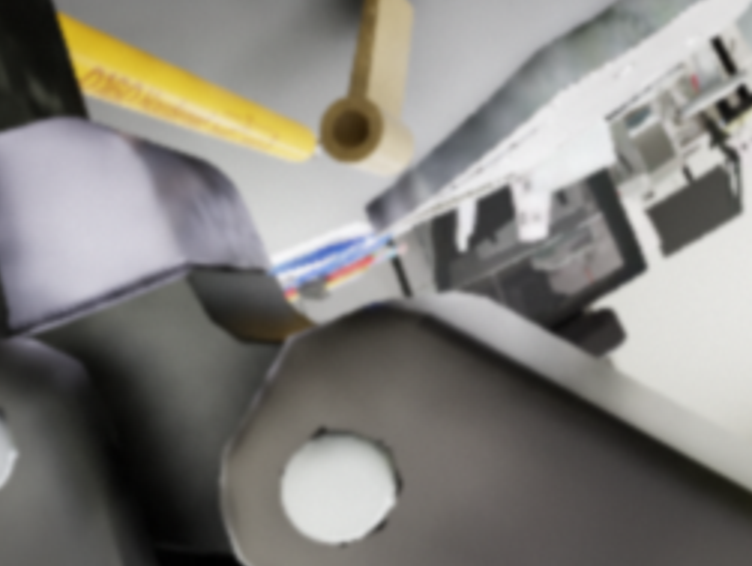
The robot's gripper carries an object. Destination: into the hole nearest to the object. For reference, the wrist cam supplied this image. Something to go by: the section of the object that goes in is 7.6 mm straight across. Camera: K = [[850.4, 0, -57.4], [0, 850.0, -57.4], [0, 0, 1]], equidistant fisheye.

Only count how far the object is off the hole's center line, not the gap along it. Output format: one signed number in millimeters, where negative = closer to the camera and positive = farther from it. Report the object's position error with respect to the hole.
4

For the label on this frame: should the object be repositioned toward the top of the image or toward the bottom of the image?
Top

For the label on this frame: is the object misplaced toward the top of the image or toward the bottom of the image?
Bottom

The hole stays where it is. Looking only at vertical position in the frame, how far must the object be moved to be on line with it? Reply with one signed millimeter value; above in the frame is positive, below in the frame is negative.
+7 mm
